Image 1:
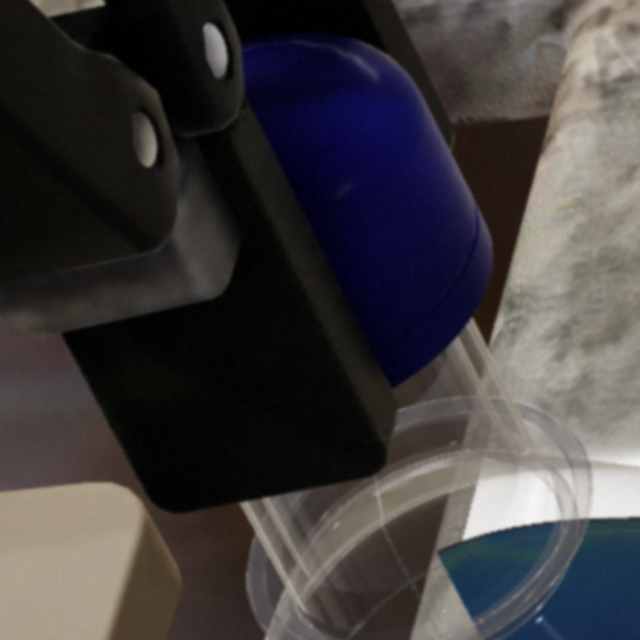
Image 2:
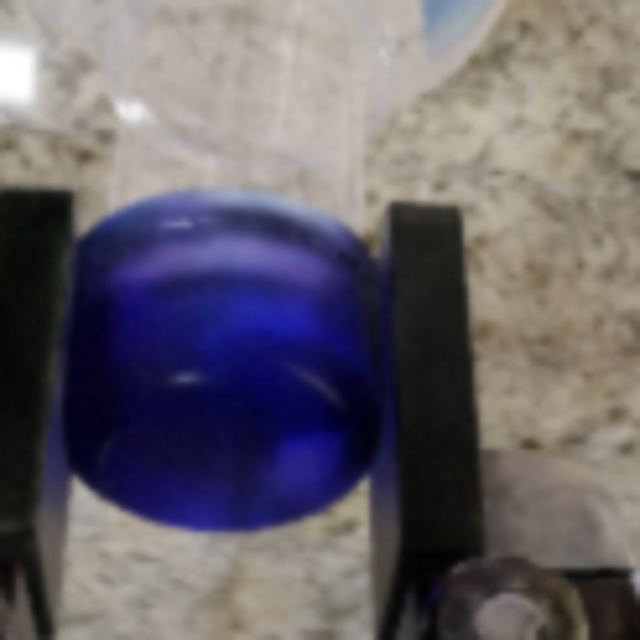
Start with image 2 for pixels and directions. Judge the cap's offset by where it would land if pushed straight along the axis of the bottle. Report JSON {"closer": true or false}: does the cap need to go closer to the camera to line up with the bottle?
{"closer": true}
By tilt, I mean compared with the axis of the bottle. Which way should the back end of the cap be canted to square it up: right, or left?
It should be canted left.
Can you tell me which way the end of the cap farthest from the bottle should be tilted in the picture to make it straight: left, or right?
Left
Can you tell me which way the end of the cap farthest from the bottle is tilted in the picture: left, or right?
Right
